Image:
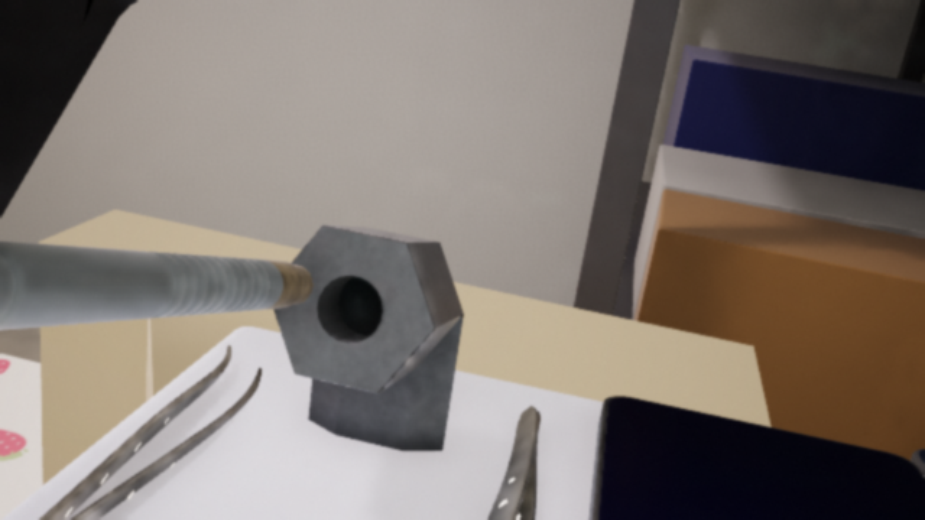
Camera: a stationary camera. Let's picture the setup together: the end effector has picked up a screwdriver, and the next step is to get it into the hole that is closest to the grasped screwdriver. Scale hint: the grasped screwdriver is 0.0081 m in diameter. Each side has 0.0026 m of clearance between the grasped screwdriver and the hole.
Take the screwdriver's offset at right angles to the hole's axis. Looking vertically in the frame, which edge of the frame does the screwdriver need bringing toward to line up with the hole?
The bottom edge
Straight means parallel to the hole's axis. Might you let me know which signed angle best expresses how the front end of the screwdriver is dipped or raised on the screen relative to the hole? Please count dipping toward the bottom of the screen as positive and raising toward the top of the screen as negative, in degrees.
+3°
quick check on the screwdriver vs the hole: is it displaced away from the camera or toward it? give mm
away from the camera, 4 mm
